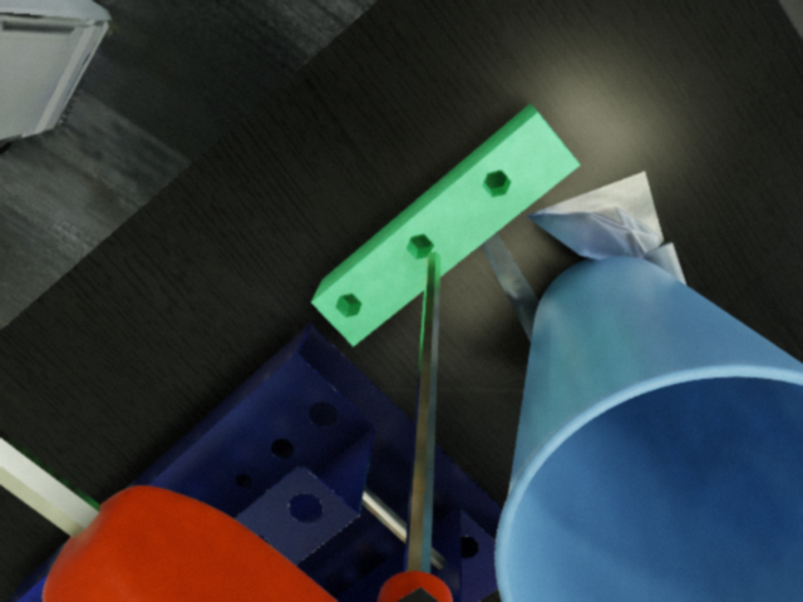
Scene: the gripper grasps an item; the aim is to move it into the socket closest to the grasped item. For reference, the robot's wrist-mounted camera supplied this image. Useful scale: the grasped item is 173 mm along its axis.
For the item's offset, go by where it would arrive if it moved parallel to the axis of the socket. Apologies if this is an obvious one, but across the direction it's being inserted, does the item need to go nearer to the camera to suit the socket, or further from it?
further

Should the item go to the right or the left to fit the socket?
It should go to the left.

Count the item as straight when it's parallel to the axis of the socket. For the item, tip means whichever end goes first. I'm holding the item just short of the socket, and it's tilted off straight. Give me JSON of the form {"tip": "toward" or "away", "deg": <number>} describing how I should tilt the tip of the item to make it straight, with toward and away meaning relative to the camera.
{"tip": "away", "deg": 4.7}

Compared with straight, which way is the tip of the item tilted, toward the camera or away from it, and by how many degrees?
Toward the camera, 4.7°
